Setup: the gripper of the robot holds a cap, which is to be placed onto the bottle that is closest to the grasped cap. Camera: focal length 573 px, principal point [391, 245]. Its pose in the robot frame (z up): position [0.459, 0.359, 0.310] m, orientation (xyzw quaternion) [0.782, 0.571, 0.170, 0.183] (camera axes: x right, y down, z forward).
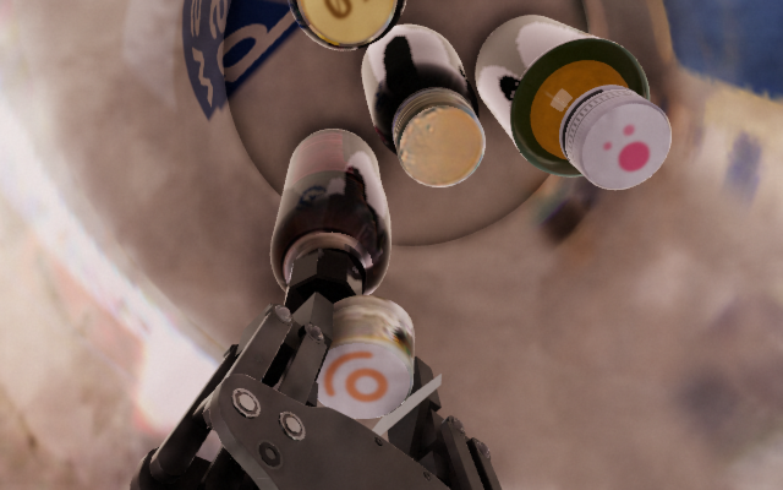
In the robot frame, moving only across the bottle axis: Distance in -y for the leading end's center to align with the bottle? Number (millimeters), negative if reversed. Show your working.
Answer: Move right ≈ -13.8 mm, along [0.35, 0.94, 0.00]
Move away from the camera ≈ -2.1 mm, along [0.94, -0.35, 0.00]
y: -13.8 × 0.94 + -2.1 × -0.35 = -12.2 mm
Final answer: +12.2
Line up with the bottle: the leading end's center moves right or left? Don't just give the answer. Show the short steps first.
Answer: Leading end at [364, 336], bottle at [322, 307]
Gap along the axis ≈ 12.5 mm
Pushed straight on, it lands at [364, 313]
Its miss has a component of 41.7 px right
Scale that way ≈ 3.01 px/mm
Offset = 41.7 / 3.01 = 13.9 mm
Final answer: Left
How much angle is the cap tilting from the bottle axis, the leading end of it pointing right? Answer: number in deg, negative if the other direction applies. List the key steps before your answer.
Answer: Leading end at [364, 336]
20 mm back along its center line: [361, 379]
If it were straight, that would be at [365, 380]
The difference has a component of 4.3 px left
At about 3.51 px/mm, that's 4.3 / 3.51 = 1.2 mm
Its tail end leans asin(1.2 / 20) = 3° that way, so its leading end points right
Final answer: +3
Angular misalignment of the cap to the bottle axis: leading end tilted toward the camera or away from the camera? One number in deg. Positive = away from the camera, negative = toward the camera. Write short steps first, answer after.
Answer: Leading end at [364, 336]
20 mm back along its center line: [361, 379]
If it were straight, that would be at [365, 380]
The difference has a component of 1.0 px toward the camera
At about 2.69 px/mm, that's 1.0 / 2.69 = 0.4 mm
Its tail end leans asin(0.4 / 20) = 1° that way, so its leading end points away from the camera
Final answer: +1
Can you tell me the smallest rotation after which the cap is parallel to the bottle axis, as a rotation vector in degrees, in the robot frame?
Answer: [-3, 2, 0]
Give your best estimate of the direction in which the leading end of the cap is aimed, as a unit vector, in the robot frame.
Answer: [0.04, 0.05, -1.00]
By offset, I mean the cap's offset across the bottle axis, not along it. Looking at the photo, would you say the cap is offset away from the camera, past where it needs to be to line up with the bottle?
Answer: Yes
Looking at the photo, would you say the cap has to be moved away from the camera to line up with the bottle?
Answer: No
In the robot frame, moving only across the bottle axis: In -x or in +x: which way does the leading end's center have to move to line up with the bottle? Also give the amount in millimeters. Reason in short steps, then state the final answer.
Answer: Move right ≈ -13.8 mm, along [0.35, 0.94, 0.00]
Move away from the camera ≈ -2.1 mm, along [0.94, -0.35, 0.00]
x: -13.8 × 0.35 + -2.1 × 0.94 = -6.8 mm
Final answer: -x, 6.8 mm
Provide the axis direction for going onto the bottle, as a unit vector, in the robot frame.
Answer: [0.00, 0.00, -1.00]
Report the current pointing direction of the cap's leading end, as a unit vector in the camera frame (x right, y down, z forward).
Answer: [0.00, -0.46, 0.89]
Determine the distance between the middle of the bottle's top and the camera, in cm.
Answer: 19.2 cm
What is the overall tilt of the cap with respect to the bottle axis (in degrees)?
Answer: 4°
